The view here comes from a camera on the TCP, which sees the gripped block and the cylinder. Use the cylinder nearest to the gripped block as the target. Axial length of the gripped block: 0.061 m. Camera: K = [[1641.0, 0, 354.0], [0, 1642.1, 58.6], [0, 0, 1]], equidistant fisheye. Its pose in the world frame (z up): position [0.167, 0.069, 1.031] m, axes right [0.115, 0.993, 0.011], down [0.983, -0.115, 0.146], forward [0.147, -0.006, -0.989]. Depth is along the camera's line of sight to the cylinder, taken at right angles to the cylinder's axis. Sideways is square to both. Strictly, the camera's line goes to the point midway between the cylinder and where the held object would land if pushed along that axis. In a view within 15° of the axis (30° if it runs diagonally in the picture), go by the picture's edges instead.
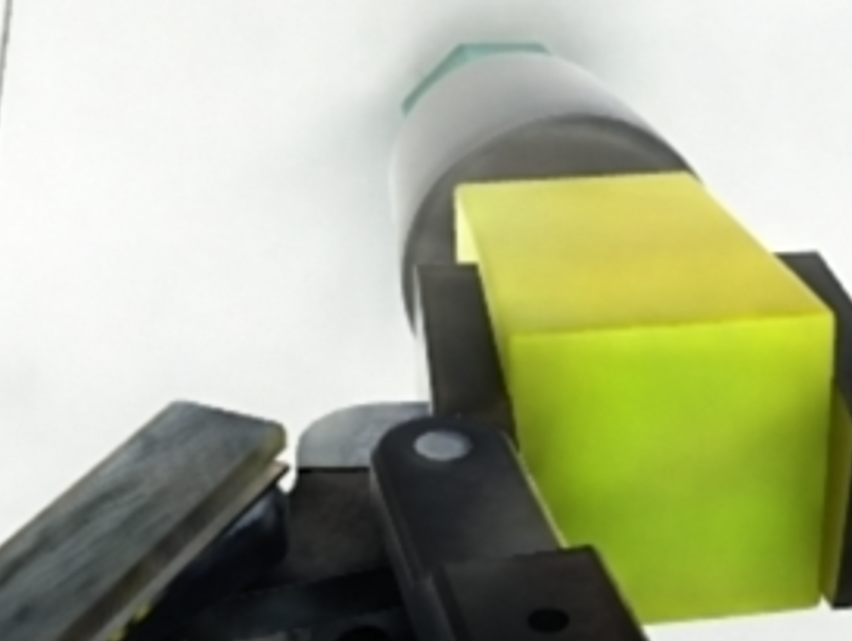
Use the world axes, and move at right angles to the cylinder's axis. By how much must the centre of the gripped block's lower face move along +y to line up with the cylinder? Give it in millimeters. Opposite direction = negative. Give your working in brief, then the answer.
Move right ≈ -0.1 mm, along [-0.35, 0.94, 0.00]
Move to the far side ≈ 2.0 mm, along [0.94, 0.35, 0.00]
y: -0.1 × 0.94 + 2.0 × 0.35 = 0.6 mm
Answer: 0.6

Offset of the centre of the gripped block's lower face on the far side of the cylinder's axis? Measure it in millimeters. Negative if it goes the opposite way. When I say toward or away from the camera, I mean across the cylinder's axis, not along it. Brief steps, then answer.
Leading end at (576, 293), cylinder at (568, 280)
Gap along the axis ≈ 12.3 mm
Pushed straight on, it lands at (562, 267)
Its miss has a component of 14.2 px to the near side
Scale that way ≈ 7.22 px/mm
Offset = 14.2 / 7.22 = 2.0 mm
Answer: -2.0

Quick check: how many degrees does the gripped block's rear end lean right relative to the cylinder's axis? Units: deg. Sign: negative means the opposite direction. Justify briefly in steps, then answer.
Leading end at (576, 293)
50 mm back along its center line: (652, 438)
If it were straight, that would be at (650, 442)
The difference has a component of 3.5 px right
At about 10.54 px/mm, that's 3.5 / 10.54 = 0.3 mm
Its rear end leans asin(0.3 / 50) = 0° that way
Answer: 0

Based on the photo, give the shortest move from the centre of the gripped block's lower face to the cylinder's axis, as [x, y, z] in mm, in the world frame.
[1.9, 0.6, 0.0]

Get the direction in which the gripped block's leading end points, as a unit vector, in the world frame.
[0.01, 0.00, -1.00]

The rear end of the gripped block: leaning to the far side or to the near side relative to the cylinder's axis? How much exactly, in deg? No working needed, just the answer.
0°

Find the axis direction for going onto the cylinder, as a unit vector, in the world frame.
[0.00, 0.00, -1.00]

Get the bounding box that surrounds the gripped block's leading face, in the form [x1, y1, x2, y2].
[454, 170, 691, 413]

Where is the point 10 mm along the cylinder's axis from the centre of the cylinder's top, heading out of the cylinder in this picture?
(579, 301)

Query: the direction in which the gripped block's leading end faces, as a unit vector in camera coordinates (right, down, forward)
[-0.02, -0.14, 0.99]
